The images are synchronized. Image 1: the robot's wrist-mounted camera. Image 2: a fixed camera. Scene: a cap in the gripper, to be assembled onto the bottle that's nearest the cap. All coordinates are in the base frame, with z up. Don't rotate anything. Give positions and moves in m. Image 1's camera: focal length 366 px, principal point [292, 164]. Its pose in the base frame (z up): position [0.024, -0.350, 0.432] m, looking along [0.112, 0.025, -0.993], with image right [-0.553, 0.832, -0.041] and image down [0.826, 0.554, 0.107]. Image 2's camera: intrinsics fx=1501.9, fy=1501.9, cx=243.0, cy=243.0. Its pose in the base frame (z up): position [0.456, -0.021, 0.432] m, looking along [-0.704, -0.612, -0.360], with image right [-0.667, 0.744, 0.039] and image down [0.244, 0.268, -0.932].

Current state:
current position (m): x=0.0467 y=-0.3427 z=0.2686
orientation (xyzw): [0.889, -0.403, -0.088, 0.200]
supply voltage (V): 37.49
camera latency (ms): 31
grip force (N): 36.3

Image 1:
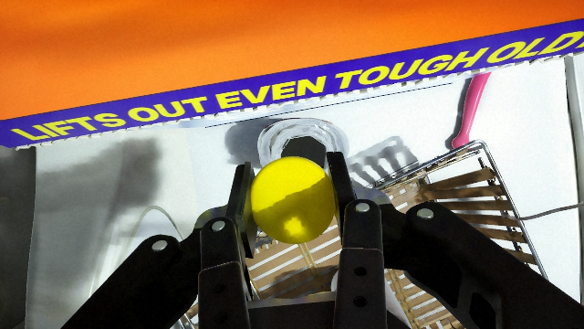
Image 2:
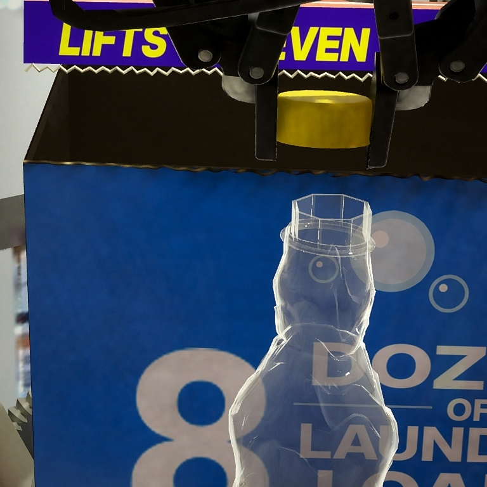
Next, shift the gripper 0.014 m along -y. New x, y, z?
x=0.0467 y=-0.3567 z=0.2686

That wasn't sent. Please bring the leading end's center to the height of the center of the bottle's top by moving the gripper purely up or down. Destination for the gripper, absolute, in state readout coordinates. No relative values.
x=0.0467 y=-0.3427 z=0.2396
